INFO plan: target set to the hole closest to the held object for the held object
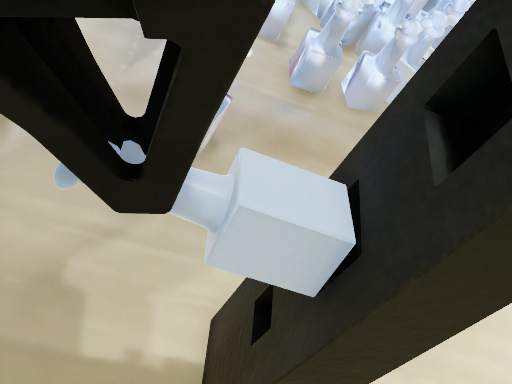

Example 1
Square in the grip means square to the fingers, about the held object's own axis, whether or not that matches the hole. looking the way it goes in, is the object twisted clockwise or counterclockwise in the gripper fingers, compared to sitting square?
counterclockwise

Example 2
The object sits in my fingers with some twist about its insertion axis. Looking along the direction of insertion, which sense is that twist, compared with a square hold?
Counterclockwise

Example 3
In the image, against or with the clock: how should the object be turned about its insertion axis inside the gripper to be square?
with the clock

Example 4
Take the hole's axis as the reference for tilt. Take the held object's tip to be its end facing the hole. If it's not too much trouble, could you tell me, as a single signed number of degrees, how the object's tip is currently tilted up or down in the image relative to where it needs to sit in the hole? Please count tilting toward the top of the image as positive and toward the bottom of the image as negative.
-2°

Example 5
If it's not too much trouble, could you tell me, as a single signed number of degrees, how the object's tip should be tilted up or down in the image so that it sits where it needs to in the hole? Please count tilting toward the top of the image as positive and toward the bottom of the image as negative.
+2°

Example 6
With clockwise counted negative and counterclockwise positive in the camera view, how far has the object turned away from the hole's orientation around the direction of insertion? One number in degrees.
+13°

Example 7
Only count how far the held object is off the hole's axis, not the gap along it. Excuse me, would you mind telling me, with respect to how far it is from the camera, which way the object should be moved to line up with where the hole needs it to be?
Nearer the camera

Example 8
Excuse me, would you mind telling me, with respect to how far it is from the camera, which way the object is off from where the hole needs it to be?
Too far from the camera

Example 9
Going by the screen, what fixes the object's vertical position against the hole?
Bring it higher
